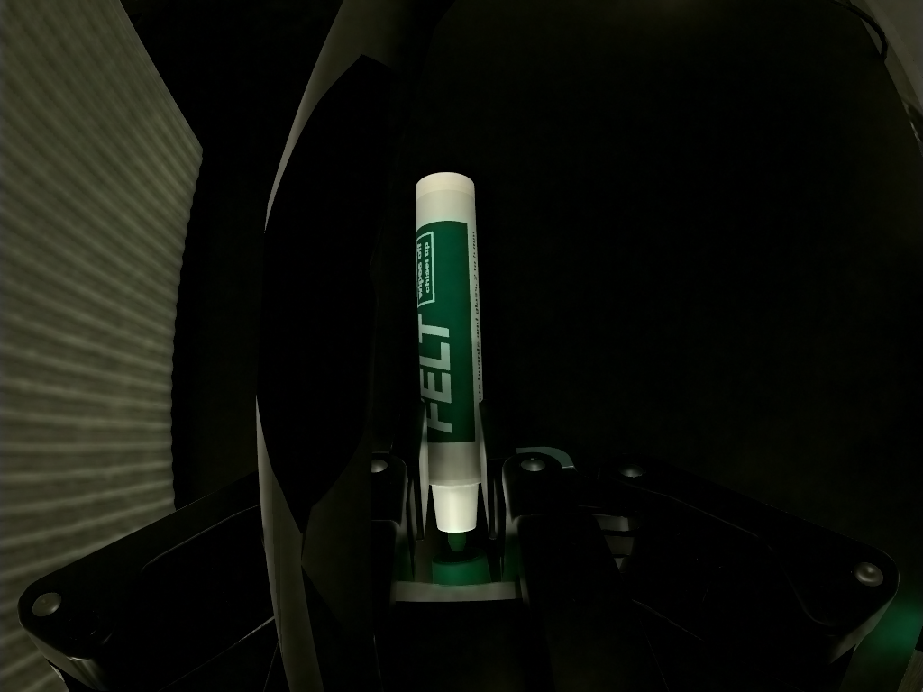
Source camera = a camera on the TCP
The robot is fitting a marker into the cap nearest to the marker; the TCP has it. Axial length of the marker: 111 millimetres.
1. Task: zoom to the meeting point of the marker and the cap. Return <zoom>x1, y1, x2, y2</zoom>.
<zoom>350, 390, 580, 620</zoom>
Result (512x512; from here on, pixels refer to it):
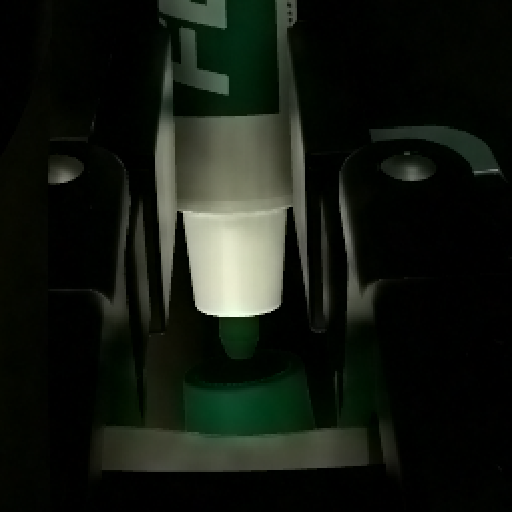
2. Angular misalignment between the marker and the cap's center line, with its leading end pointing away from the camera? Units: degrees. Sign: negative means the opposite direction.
1
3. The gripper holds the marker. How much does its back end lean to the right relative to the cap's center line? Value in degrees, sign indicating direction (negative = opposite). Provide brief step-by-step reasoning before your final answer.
Leading end at (240, 357)
30 mm back along its center line: (231, 132)
If it were straight, that would be at (212, 133)
The difference has a component of 18.8 px to the right
At about 7.88 px/mm, that's 18.8 / 7.88 = 2.4 mm
Its back end leans asin(2.4 / 30) = 5° that way, so its leading end points to the left
So: 5
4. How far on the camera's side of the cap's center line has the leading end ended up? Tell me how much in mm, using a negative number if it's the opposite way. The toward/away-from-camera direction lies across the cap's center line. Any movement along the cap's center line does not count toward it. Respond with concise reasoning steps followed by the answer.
Leading end at (240, 357), cap at (243, 367)
Gap along the axis ≈ 2.1 mm
Pushed straight in, it lands at (242, 372)
Its miss has a component of 4.6 px nearer to the camera
Scale that way ≈ 2.25 px/mm
Offset = 4.6 / 2.25 = 2.0 mm
So: 2.0
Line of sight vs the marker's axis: 72°
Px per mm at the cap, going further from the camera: 2.2
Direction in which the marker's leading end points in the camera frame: [0.04, 0.99, -0.15]
